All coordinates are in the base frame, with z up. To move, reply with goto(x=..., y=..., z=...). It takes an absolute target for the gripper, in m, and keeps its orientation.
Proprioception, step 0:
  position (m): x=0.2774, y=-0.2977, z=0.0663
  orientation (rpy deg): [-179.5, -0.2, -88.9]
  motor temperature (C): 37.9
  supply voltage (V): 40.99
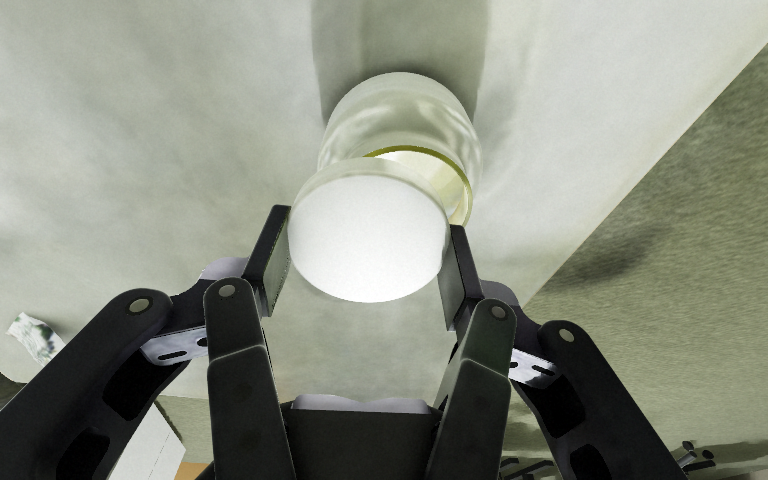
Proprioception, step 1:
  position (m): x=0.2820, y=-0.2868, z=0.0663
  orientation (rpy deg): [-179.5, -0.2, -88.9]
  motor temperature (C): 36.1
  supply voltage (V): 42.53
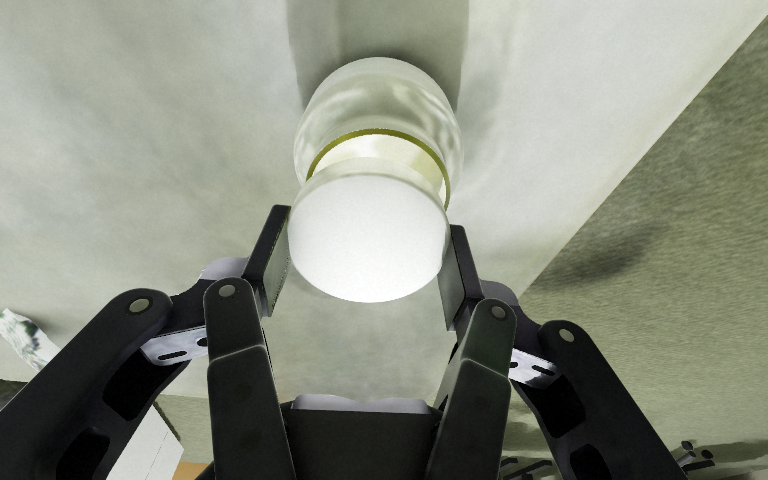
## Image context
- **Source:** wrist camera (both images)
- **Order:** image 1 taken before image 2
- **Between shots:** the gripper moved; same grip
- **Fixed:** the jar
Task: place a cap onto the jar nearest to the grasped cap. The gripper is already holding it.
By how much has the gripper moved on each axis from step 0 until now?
x=0.0046, y=0.0109, z=0.0000
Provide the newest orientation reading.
[-179.5, -0.2, -88.9]
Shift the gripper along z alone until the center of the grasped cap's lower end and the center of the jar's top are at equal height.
goto(x=0.2820, y=-0.2868, z=0.0607)
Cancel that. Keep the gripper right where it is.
goto(x=0.2820, y=-0.2868, z=0.0663)
